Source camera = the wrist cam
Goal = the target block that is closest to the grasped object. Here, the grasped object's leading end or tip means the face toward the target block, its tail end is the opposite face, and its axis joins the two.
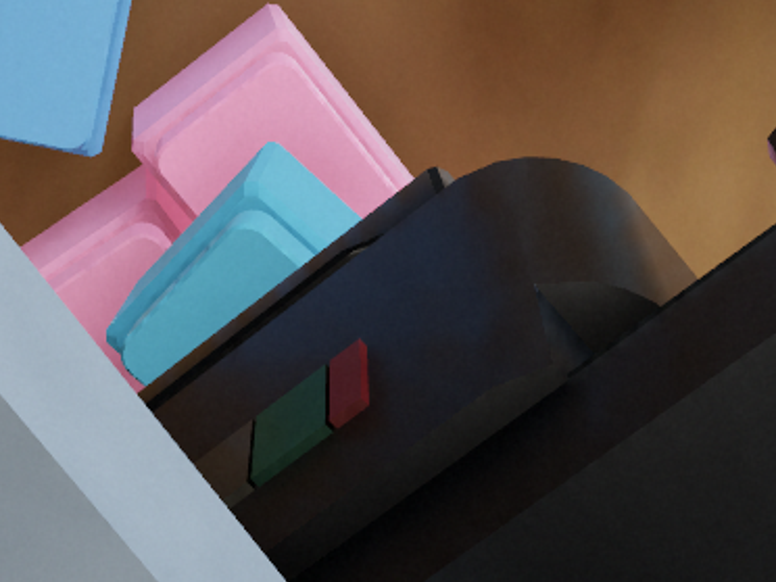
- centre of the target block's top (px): (331, 248)
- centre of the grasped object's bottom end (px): (359, 351)
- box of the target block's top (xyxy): [142, 49, 507, 430]
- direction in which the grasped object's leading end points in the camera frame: [0.01, -0.33, 0.94]
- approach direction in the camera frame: [-0.17, -0.34, 0.92]
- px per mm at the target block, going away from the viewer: 9.4
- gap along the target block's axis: 1.3 cm
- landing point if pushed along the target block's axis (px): (345, 307)
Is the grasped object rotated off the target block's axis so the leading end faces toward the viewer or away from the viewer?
away
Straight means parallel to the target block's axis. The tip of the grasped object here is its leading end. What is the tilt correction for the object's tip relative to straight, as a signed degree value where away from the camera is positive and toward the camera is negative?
-4°
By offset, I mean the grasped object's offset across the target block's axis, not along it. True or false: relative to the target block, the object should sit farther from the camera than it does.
False
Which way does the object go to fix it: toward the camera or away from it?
Toward the camera, 7 mm.
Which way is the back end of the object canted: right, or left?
It's canted left.
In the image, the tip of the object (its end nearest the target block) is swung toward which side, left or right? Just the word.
right
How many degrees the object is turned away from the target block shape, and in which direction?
10° counterclockwise
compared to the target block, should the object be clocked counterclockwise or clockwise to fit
clockwise
